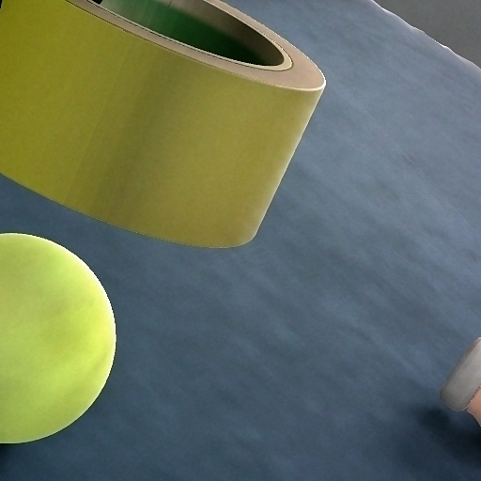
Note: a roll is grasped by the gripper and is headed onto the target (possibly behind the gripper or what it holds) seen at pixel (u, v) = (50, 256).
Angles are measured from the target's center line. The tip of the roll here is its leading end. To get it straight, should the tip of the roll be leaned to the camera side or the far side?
Lean it 8° to the far side.

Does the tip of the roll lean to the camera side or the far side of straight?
It leans to the camera side, by 8°.

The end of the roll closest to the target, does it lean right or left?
It leans right.

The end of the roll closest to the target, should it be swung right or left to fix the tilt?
It should be swung left.

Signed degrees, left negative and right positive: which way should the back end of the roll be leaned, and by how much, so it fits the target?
+3°
